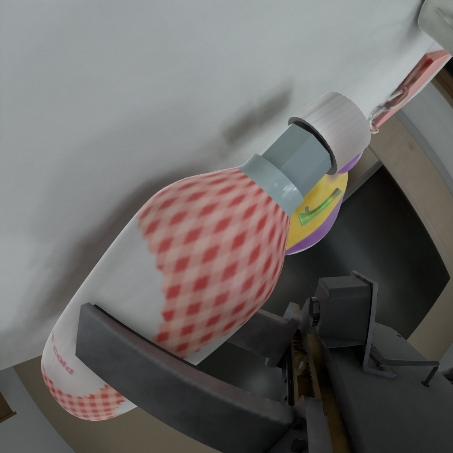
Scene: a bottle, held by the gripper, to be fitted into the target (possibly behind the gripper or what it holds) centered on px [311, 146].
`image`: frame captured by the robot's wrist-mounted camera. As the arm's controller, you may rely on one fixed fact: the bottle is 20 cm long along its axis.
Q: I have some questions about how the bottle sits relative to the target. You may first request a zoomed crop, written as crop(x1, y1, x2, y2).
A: crop(100, 80, 360, 340)
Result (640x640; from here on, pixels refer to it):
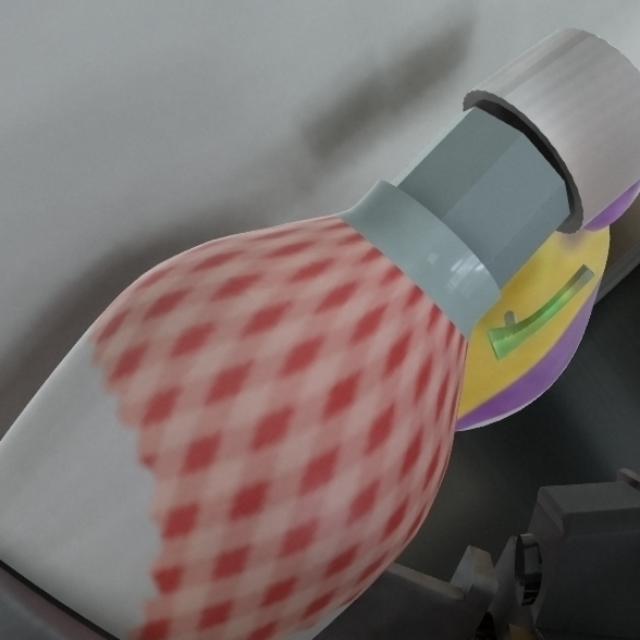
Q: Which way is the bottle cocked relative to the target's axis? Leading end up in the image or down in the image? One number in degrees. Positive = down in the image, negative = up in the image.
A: -8
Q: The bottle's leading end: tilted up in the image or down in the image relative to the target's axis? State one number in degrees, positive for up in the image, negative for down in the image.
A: 8
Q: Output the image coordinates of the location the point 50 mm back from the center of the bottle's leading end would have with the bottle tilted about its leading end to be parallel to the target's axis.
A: (276, 348)
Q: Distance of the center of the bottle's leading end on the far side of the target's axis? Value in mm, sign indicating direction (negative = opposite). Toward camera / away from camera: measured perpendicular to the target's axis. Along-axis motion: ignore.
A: -3.6
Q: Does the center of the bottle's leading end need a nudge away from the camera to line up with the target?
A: yes
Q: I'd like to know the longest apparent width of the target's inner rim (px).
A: 153 px
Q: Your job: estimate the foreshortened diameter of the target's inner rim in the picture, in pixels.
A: 56 px
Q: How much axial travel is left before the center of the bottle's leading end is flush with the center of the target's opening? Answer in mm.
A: 2.5 mm
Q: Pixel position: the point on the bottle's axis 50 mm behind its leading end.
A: (305, 378)
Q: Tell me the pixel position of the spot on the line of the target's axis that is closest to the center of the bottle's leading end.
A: (511, 171)
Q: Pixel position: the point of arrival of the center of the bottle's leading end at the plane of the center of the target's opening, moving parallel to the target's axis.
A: (523, 154)
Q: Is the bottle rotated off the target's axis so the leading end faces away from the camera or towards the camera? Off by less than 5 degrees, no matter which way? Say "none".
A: none
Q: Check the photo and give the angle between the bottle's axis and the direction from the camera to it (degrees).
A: 70 degrees
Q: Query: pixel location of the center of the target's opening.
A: (521, 163)
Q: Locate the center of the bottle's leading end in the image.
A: (513, 162)
